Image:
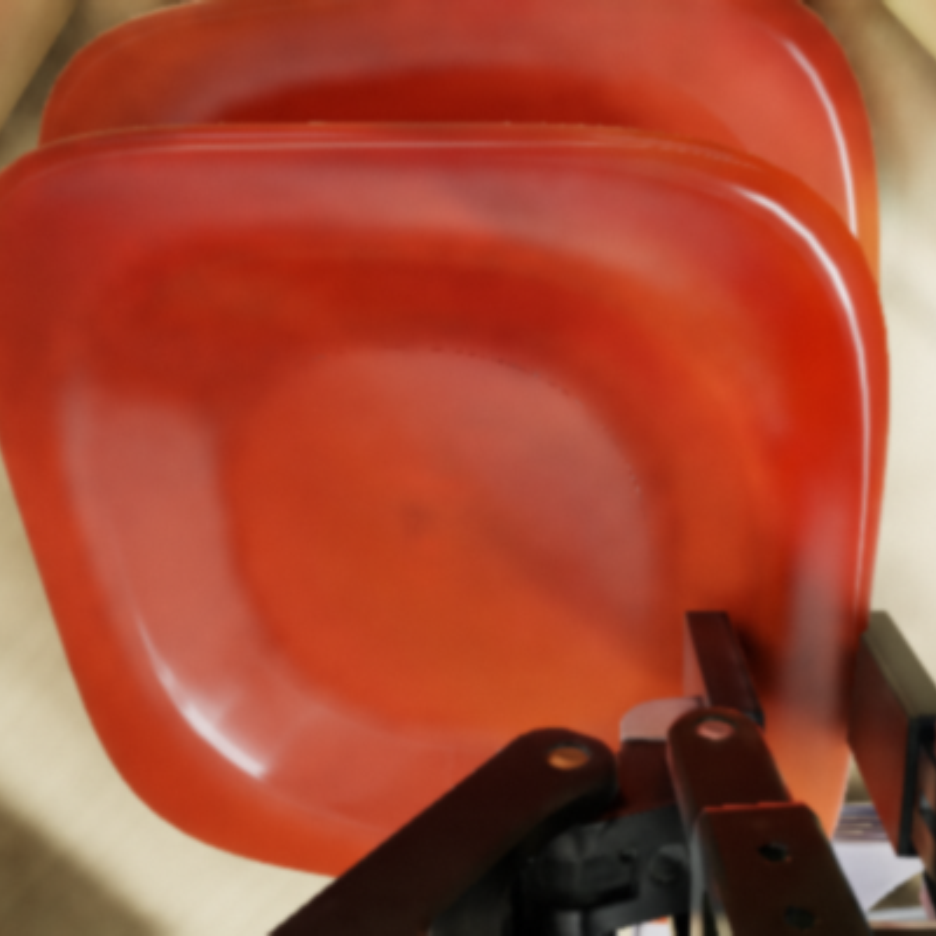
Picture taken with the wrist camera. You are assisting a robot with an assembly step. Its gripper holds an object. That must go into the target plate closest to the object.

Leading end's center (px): (438, 548)
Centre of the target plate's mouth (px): (446, 433)
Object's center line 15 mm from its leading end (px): (408, 594)
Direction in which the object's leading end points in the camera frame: [0.20, -0.44, 0.87]
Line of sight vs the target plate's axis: 24°
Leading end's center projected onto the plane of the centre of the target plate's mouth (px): (459, 519)
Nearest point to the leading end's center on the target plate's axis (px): (423, 457)
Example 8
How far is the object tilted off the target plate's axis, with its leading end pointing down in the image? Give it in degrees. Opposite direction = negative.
-7
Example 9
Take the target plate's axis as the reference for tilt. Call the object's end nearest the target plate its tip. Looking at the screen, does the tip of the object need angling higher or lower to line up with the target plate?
Lower
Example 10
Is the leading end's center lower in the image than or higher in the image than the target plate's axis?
Lower
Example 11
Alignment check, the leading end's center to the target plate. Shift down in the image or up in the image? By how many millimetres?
Up, 18 mm
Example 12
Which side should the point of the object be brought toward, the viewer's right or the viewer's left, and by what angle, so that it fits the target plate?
The viewer's left, 3°
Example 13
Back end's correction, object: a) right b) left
a
